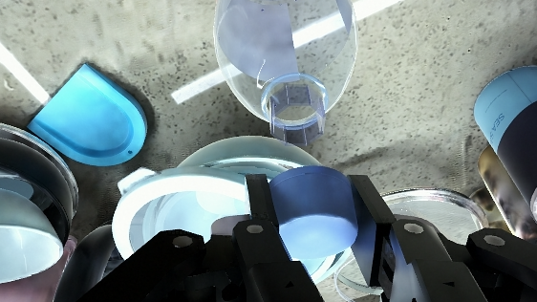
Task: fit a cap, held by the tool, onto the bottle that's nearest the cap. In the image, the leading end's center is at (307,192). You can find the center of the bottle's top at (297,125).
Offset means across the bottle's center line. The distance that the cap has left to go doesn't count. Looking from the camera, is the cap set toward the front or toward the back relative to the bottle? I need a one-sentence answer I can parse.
It is set toward the front.

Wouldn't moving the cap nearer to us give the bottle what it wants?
No

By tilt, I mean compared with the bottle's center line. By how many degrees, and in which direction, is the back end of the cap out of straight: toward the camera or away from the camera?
10°, away from the camera

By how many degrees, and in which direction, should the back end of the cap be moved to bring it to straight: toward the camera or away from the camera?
10°, toward the camera

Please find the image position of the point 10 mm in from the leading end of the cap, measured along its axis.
(310,216)

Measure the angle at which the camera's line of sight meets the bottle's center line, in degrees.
37

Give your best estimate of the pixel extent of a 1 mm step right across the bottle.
2.3

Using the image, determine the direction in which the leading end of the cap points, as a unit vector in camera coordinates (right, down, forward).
[-0.02, -0.77, 0.63]

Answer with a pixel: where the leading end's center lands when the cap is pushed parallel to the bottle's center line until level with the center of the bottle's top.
(295,112)
